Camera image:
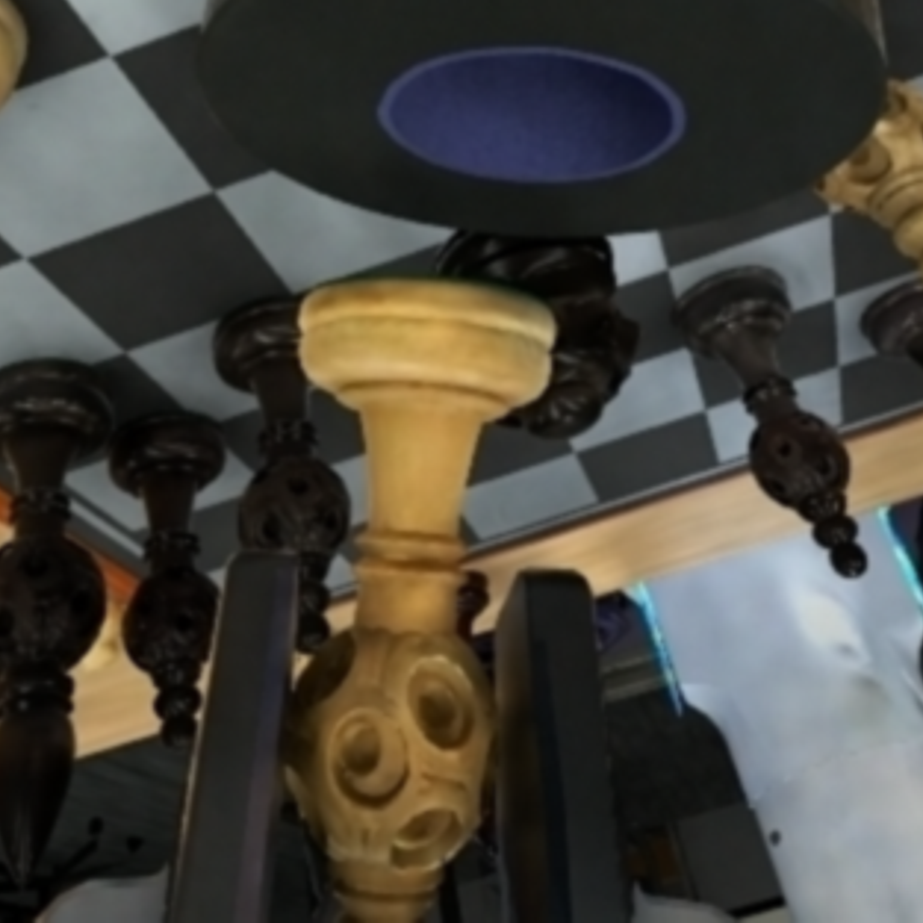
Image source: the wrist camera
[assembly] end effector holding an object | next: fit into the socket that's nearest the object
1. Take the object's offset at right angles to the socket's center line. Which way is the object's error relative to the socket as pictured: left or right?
Left
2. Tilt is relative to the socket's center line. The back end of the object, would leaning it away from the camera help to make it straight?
No
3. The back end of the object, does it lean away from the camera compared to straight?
Yes
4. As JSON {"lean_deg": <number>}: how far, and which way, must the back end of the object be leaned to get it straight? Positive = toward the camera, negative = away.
{"lean_deg": 3}
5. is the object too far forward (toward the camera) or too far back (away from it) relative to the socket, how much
too far back, 14.5 mm
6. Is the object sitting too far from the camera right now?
Yes
